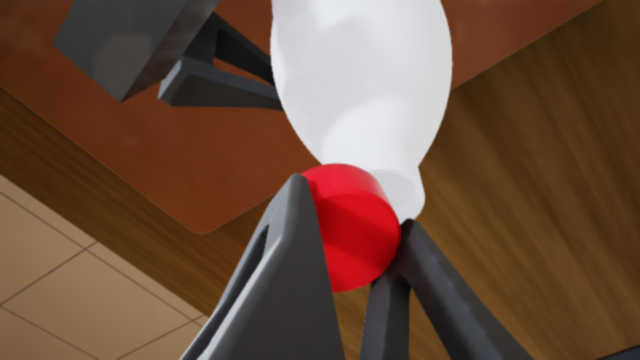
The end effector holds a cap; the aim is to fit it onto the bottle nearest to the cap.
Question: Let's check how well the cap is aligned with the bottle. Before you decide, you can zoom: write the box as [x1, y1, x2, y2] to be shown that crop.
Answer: [220, 10, 570, 360]
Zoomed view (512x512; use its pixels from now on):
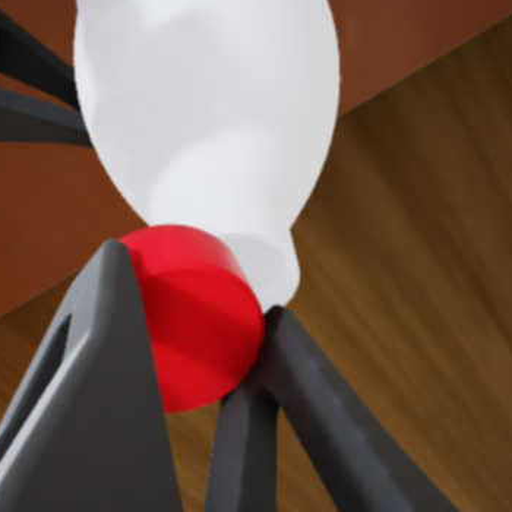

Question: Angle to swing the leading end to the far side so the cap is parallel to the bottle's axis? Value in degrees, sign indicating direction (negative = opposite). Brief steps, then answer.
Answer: If it were straight, the cap would be seen about 43° from end-on
It's seen about 31° from end-on
Its rear end leans 43 - 31 = 12° to the near side, so its leading end points to the far side
Answer: -12

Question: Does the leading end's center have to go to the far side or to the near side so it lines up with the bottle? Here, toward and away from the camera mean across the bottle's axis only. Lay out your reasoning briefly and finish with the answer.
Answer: Leading end at (164, 299), bottle at (236, 281)
Gap along the axis ≈ 7.1 mm
Pushed straight on, it lands at (163, 274)
Its miss has a component of 14.2 px to the near side
Scale that way ≈ 3.83 px/mm
Offset = 14.2 / 3.83 = 3.7 mm
Answer: far side

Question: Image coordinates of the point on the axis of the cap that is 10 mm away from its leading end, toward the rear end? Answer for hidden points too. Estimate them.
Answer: (173, 327)

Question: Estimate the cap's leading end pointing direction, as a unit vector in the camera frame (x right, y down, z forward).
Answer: [-0.14, -0.44, 0.89]

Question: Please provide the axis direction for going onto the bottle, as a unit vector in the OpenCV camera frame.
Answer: [-0.01, -0.63, 0.77]

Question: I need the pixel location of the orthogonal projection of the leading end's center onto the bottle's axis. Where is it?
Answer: (240, 306)

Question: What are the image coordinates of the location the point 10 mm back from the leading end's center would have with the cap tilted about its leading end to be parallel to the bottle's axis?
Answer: (165, 337)
